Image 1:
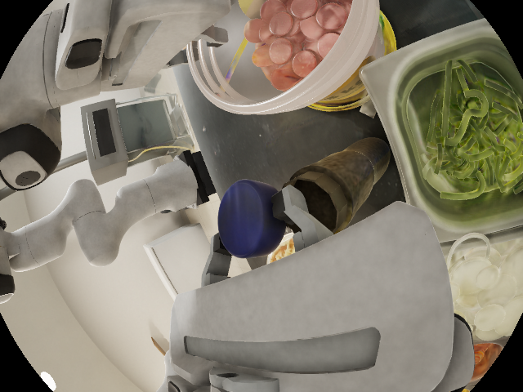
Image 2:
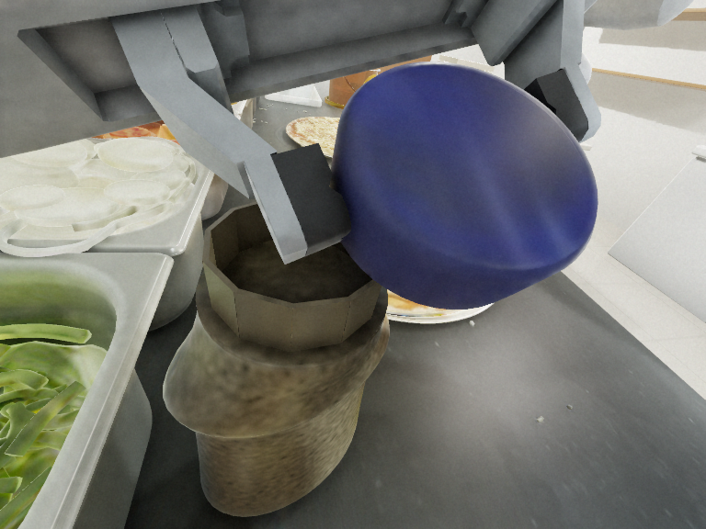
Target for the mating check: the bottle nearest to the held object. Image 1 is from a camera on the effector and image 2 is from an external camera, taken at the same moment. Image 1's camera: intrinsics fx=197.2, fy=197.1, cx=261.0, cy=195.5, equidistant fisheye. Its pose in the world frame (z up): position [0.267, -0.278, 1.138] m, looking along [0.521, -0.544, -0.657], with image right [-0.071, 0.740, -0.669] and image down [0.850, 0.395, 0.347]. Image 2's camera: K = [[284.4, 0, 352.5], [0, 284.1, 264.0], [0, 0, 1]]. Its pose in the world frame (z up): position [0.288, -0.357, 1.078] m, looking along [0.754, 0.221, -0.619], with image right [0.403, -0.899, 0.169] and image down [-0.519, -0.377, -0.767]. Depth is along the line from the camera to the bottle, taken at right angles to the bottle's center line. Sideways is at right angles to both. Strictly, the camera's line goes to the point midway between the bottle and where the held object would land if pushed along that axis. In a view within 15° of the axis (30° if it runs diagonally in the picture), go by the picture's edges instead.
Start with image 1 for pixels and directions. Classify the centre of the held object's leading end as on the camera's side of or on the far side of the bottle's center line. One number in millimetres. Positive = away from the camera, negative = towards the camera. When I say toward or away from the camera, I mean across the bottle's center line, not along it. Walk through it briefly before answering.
Image 1: leading end at (258, 219), bottle at (305, 211)
Image 2: leading end at (434, 205), bottle at (302, 240)
Let g be the gap along the axis, d the offset away from image 1's camera, and s the offset downward in image 1
s ≈ -15.3 mm
In image 1 it looks 32.1 mm out along the axis: 0.65 g + 0.76 d + 0.06 s = 32.1
In image 2 it looks 33.9 mm across the axis (right is positive): 0.91 d - 0.42 s = 33.9
Solving: g = 15.5 mm, d = 30.2 mm
So: 30.2
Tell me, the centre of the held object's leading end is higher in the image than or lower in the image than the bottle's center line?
higher
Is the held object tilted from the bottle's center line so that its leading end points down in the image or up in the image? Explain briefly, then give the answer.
Leading end at (258, 219)
20 mm back along its center line: (237, 218)
If it were straight, that would be at (239, 231)
The difference has a component of 11.5 px up in the image
At about 1.42 px/mm, that's 11.5 / 1.42 = 8.1 mm
Its rear end leans asin(8.1 / 20) = 24° that way, so its leading end points down in the image
So: down
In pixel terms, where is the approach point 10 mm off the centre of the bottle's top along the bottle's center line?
(298, 217)
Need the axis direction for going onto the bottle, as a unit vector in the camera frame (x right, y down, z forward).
[0.67, -0.35, 0.66]
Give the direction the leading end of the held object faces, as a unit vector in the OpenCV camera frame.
[0.71, 0.13, 0.69]
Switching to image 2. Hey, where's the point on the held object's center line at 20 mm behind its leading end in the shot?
(477, 148)
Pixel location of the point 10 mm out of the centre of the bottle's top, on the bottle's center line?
(304, 208)
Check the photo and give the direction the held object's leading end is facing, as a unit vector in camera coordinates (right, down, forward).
[-0.16, 0.39, 0.91]
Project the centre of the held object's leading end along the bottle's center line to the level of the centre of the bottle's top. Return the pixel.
(416, 251)
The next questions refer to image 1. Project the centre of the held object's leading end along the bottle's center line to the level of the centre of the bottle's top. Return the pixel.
(271, 211)
